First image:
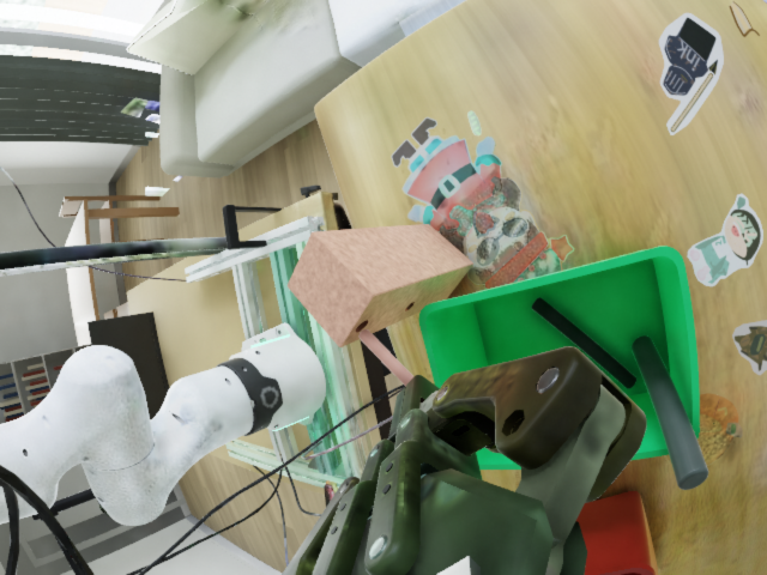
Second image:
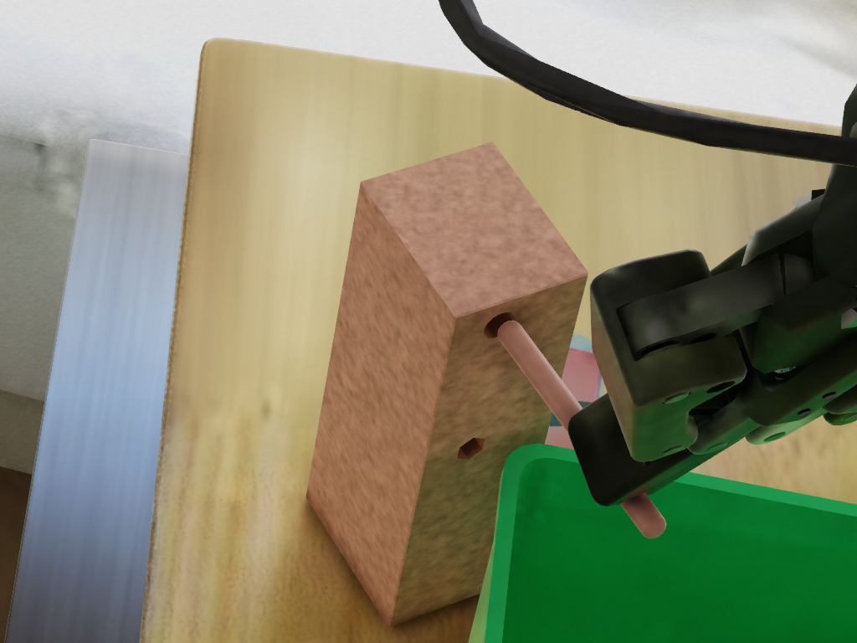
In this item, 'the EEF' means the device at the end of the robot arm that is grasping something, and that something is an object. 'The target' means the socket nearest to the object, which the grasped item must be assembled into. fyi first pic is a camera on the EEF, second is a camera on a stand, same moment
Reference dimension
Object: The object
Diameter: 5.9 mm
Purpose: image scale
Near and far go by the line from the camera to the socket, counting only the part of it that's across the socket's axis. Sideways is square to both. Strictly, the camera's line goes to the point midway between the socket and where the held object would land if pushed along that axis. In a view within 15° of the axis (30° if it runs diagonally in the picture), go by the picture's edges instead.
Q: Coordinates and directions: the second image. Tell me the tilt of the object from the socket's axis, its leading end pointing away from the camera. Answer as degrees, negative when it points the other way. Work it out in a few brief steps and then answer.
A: If it were straight, the object would be seen about 59° from end-on
It's seen about 59° from end-on
Its rear end leans 59 - 59 = 0°
=> 0

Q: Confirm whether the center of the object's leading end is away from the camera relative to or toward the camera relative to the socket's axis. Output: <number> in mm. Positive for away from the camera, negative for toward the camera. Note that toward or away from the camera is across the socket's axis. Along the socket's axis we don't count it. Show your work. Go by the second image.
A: The second image: leading end at (505, 326), socket at (499, 325)
The first image: leading end at (361, 331), socket at (361, 326)
Let g be the gap along the axis, d the offset away from the second image's camera, and s the offset to the right in the second image
s ≈ 1.0 mm
In the second image it looks 1.0 mm out along the axis: 0.85 g + 0.52 d = 1.0
In the first image it looks -1.9 mm across the axis (right is positive): 0.93 d + 0.36 s = -1.9
Solving: g = 2.7 mm, d = -2.4 mm
=> -2.4

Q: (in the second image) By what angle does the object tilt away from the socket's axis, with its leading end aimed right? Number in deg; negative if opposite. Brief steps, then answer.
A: Leading end at (505, 326)
50 mm back along its center line: (620, 481)
If it were straight, that would be at (616, 483)
The difference has a component of 4.3 px right
At about 4.51 px/mm, that's 4.3 / 4.51 = 1.0 mm
Its rear end leans asin(1.0 / 50) = 1° that way, so its leading end points left
=> -1
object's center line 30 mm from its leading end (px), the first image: (404, 376)
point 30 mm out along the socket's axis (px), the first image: (403, 370)
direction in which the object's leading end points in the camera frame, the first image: [-0.68, -0.65, 0.35]
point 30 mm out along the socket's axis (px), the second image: (564, 417)
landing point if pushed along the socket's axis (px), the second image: (499, 318)
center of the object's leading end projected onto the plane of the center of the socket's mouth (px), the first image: (358, 328)
